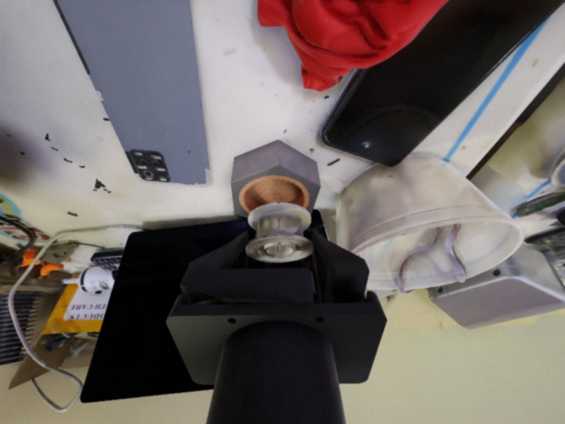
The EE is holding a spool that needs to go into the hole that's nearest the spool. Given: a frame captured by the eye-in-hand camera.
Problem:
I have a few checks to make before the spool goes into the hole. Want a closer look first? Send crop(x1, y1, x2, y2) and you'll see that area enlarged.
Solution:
crop(230, 140, 360, 270)
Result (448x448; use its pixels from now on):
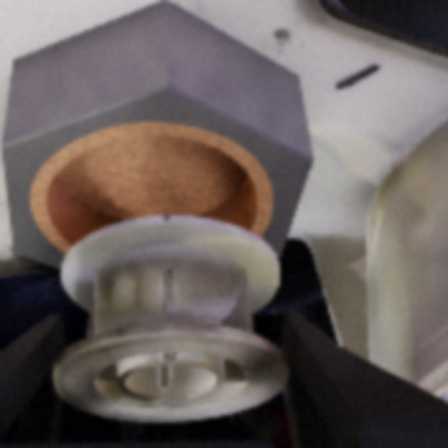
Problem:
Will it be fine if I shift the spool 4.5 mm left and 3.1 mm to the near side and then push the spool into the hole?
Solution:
No. Swing the spool's tail end 5 degrees to the near side, pivoting on its leading end. Then make that move, and guide it straight in.
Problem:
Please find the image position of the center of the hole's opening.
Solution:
(154, 210)
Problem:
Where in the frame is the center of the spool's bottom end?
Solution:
(172, 275)
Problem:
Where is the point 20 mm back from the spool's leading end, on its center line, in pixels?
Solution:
(172, 344)
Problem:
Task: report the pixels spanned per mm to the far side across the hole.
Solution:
2.3
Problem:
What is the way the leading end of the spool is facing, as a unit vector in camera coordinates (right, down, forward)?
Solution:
[-0.01, -0.85, 0.52]
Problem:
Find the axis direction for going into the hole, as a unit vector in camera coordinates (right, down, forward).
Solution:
[-0.03, -0.80, 0.59]
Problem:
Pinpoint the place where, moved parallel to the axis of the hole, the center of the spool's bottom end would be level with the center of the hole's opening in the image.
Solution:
(170, 217)
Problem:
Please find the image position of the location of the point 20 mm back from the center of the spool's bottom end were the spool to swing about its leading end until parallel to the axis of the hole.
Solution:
(174, 341)
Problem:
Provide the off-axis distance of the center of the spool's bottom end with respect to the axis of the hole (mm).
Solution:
5.4 mm
